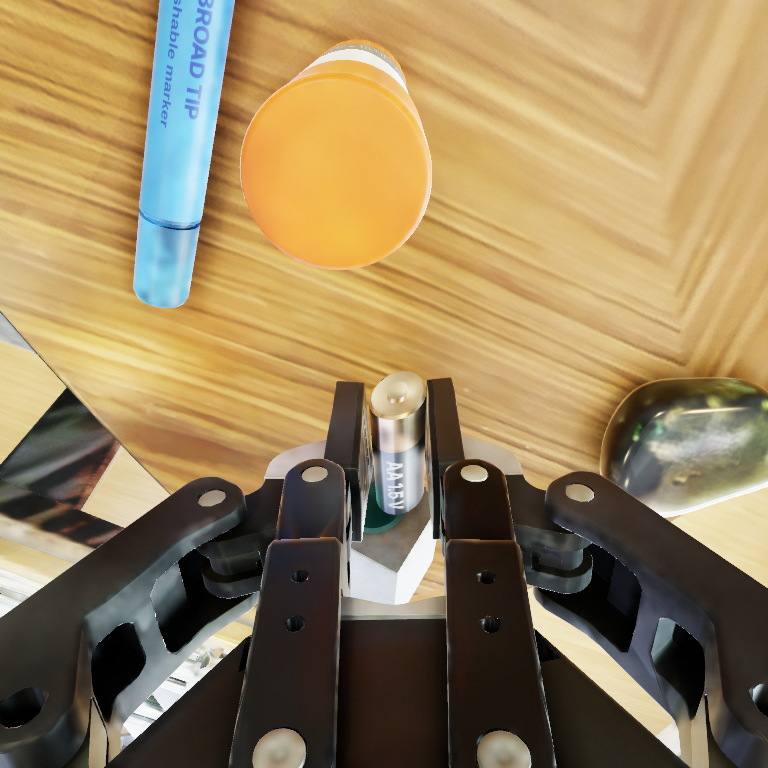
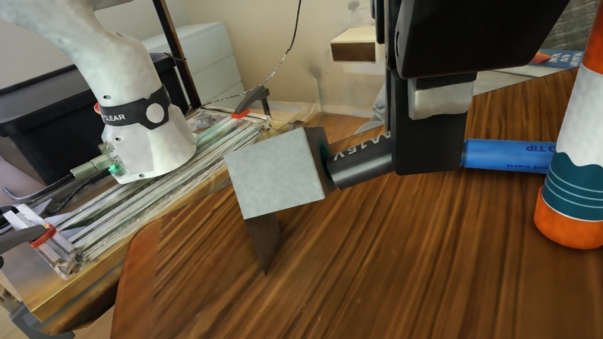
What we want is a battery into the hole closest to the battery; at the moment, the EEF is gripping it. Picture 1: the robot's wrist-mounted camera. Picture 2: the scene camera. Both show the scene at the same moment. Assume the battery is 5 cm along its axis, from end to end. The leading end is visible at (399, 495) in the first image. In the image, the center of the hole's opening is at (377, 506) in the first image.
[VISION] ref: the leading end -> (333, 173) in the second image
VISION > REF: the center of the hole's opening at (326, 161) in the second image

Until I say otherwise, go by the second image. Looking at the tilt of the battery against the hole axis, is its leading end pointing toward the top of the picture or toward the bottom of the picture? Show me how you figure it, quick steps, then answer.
Leading end at (333, 173)
20 mm back along its center line: (378, 155)
If it were straight, that would be at (379, 160)
The difference has a component of 4.8 px toward the top of the picture
At about 2.53 px/mm, that's 4.8 / 2.53 = 1.9 mm
Its tail end leans asin(1.9 / 20) = 5° that way, so its leading end points toward the bottom of the picture
Answer: Down
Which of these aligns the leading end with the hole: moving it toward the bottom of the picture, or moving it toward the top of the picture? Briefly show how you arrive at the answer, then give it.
Leading end at (333, 173), hole at (326, 161)
Gap along the axis ≈ 2.6 mm
Pushed straight in, it lands at (327, 175)
Its miss has a component of 13.3 px toward the bottom of the picture
Scale that way ≈ 2.35 px/mm
Offset = 13.3 / 2.35 = 5.7 mm
Answer: Up
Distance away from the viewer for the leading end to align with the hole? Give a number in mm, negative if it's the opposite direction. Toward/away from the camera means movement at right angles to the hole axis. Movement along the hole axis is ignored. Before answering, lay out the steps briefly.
The second image: leading end at (333, 173), hole at (326, 161)
The first image: leading end at (399, 495), hole at (377, 506)
Let g be the gap along the axis, d the offset away from the second image's camera, and s the offset downward in the second image
s ≈ 5.7 mm
In the second image it looks 1.2 mm out along the axis: 0.96 g + 0.29 d - 0.01 s = 1.2
In the first image it looks 6.6 mm across the axis (right is positive): -0.86 d + 0.51 s = 6.6
Solving: g = 2.6 mm, d = -4.3 mm
Answer: 4.3
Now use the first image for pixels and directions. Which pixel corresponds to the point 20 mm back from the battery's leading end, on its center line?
(398, 458)
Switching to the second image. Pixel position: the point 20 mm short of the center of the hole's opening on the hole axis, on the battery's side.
(371, 148)
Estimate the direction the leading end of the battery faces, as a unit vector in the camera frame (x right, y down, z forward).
[-0.87, 0.36, 0.34]
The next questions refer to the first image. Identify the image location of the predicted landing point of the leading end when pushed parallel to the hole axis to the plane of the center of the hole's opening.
(399, 500)
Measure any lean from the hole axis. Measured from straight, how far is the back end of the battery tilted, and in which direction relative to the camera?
4°, toward the camera
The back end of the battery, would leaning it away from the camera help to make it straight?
Yes
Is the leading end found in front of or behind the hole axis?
Behind
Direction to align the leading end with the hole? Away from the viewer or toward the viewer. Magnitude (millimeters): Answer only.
2.9 mm toward
